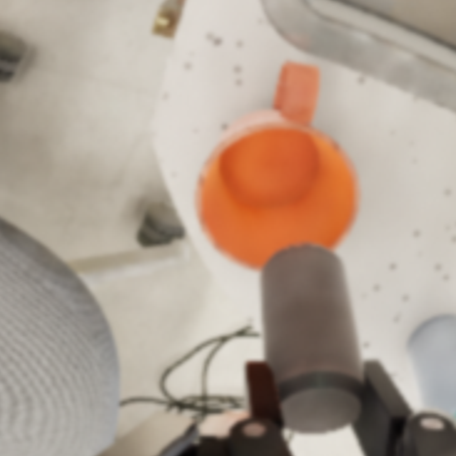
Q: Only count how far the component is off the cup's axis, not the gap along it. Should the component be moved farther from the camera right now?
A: No
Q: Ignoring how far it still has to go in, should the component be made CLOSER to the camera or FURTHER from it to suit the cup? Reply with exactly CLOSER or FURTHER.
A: CLOSER
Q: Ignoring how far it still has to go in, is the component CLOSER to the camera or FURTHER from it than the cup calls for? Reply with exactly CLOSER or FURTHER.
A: FURTHER
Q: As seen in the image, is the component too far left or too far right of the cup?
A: Too far right
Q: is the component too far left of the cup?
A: no
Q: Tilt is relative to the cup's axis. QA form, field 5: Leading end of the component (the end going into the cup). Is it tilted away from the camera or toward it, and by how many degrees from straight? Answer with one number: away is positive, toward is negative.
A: -13°
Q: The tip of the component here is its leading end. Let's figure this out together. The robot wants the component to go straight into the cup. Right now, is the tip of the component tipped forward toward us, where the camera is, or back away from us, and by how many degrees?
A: Forward toward us, 13 degrees.
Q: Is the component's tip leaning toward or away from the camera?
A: It's leaning toward the camera.
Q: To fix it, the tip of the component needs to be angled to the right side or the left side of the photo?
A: It needs to be angled to the left side.
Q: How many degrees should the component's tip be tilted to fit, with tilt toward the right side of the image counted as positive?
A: -5°
